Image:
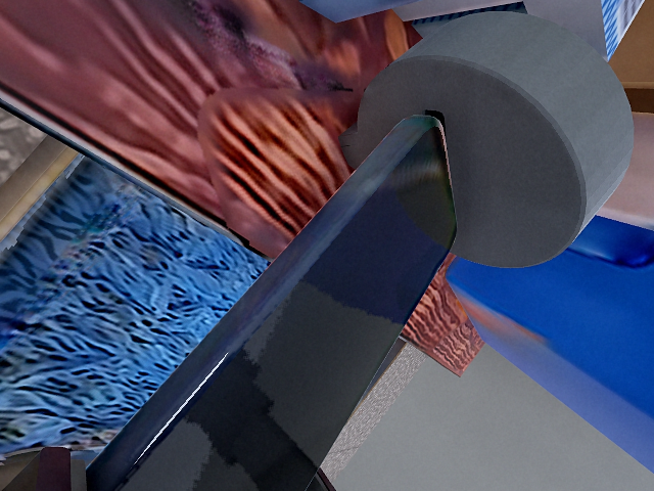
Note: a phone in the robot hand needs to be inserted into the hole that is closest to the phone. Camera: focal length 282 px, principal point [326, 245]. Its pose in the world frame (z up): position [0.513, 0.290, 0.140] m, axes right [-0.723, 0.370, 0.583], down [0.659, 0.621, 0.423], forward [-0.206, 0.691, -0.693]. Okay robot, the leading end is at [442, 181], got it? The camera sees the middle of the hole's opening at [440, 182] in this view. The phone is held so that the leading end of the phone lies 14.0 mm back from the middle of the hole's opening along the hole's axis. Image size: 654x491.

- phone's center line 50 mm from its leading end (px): [364, 293]
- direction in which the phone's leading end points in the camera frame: [0.59, -0.77, 0.24]
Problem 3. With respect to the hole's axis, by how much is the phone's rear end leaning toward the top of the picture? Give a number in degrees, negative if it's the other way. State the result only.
-10
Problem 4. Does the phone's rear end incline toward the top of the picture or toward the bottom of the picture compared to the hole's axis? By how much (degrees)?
down, 10°
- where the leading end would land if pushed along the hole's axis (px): [466, 158]
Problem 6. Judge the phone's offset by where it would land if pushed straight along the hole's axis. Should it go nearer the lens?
No
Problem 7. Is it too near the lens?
Yes
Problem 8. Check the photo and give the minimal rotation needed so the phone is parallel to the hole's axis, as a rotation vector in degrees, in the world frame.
[0, 8, -6]
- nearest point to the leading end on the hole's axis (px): [419, 202]
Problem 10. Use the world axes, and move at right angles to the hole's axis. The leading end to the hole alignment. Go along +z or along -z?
-z
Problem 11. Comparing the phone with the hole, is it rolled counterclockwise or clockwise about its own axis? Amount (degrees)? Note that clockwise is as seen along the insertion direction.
clockwise, 1°
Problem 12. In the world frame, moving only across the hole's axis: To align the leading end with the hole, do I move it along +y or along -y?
+y
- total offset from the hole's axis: 20.8 mm
